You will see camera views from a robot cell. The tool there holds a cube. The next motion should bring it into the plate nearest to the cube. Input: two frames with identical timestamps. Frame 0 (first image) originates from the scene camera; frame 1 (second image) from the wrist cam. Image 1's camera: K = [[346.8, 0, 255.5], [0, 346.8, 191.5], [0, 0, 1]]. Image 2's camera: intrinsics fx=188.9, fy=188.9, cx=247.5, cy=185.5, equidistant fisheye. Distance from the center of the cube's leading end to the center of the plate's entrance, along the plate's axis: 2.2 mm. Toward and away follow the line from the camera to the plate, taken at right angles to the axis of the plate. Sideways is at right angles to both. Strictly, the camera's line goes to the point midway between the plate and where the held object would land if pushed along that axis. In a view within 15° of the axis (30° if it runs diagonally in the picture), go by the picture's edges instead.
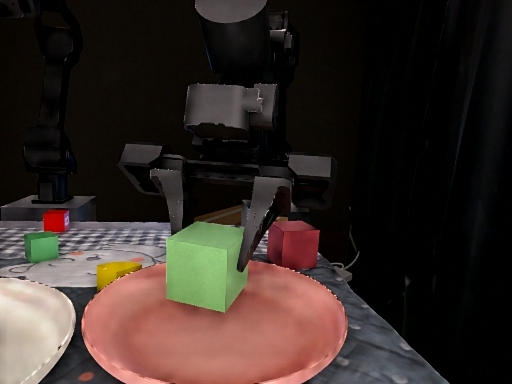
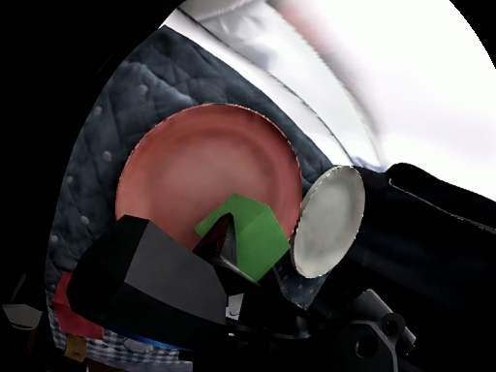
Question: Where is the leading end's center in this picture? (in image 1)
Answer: (208, 290)

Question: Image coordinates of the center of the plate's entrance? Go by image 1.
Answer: (220, 299)

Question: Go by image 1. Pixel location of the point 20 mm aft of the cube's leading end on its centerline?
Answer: (209, 268)

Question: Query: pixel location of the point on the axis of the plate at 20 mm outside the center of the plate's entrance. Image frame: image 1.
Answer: (221, 276)

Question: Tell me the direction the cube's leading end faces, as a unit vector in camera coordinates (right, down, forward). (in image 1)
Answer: [-0.05, 0.97, 0.22]

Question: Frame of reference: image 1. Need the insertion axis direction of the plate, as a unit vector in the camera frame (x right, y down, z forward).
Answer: [-0.06, 0.99, 0.15]

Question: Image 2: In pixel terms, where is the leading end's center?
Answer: (228, 228)

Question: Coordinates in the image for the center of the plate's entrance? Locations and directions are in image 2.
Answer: (226, 213)

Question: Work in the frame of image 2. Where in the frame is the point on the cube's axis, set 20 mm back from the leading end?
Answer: (239, 236)

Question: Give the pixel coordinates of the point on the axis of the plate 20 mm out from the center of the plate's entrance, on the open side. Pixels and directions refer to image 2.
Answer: (236, 221)

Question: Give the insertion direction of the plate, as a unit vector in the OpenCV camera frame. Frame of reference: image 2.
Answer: [-0.50, -0.21, 0.84]

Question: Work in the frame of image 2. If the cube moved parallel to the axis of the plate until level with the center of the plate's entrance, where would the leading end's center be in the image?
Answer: (227, 227)

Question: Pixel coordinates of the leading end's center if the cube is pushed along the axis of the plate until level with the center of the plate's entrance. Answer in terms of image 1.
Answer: (208, 293)

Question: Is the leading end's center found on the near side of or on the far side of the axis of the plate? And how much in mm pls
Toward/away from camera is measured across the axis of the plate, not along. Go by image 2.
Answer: 11.8 mm to the far side

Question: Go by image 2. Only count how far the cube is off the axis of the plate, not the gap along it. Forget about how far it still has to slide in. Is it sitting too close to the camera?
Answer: No

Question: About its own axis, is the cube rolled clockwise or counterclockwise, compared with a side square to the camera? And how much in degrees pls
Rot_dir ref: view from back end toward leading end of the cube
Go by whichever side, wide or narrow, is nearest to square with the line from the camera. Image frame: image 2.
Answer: 13° clockwise

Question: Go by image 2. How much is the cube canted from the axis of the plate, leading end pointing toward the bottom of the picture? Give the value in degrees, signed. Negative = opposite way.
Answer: 4

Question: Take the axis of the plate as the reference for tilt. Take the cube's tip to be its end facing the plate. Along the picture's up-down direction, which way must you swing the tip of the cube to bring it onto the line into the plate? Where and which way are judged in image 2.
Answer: Upward

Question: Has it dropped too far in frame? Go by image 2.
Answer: Yes

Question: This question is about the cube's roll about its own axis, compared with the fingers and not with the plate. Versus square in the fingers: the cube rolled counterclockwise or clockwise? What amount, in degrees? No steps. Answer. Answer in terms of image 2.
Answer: 9° clockwise

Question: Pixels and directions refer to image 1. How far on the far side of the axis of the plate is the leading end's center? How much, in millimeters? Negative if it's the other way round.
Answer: 11.7

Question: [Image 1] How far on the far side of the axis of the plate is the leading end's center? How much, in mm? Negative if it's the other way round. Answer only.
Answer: 11.7
